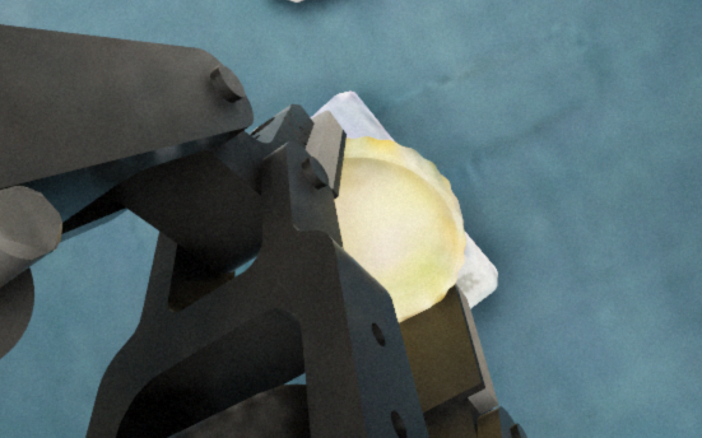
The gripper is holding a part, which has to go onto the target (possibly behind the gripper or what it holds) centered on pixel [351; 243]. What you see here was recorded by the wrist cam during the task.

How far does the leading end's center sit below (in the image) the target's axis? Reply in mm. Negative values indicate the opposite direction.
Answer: -7.9

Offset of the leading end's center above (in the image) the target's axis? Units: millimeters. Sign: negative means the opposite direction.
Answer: 7.9

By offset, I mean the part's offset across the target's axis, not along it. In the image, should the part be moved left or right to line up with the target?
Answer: Left

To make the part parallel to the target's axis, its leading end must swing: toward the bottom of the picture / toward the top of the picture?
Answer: down

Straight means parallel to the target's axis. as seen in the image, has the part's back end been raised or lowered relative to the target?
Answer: it's been lowered.

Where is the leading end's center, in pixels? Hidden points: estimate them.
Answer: (364, 223)

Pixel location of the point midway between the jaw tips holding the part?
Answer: (364, 235)

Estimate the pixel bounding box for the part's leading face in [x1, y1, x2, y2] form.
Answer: [271, 135, 460, 300]

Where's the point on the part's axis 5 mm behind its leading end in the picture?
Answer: (363, 234)

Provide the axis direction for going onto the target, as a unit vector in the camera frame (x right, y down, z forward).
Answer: [0.09, 0.05, 0.99]

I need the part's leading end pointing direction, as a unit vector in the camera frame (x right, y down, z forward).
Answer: [0.08, -0.36, 0.93]

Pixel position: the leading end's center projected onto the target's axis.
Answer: (343, 255)

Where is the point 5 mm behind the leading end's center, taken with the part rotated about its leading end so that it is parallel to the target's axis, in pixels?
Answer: (363, 226)

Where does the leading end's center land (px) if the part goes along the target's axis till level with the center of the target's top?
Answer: (370, 215)
